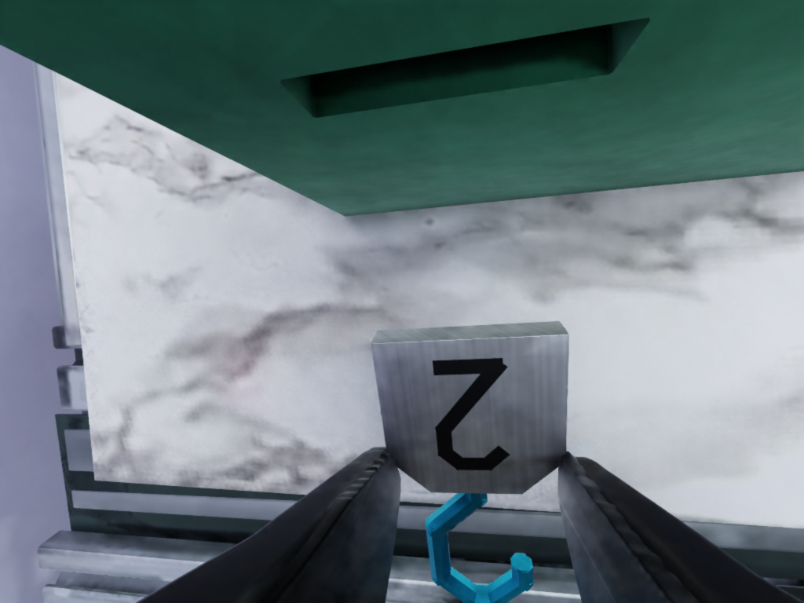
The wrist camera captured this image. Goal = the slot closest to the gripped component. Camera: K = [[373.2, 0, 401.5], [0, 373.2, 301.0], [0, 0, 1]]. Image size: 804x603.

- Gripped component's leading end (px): (465, 331)
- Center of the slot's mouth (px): (451, 77)
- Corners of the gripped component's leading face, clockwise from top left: (376, 329), (560, 320), (570, 333), (369, 342)
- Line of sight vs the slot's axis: 63°
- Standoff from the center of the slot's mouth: 33.1 mm
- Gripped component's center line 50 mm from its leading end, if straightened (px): (480, 596)
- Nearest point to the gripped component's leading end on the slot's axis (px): (467, 358)
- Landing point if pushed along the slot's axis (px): (454, 143)

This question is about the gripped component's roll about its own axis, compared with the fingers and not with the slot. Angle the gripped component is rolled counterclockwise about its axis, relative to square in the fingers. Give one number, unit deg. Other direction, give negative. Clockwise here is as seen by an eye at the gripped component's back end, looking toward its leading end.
-2

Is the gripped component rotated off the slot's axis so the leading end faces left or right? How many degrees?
0°

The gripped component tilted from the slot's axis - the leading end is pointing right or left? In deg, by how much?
0°

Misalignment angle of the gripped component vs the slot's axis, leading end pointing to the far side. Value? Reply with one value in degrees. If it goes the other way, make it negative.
-15

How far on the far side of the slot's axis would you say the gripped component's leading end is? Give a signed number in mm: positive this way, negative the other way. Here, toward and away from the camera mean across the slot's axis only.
22.2
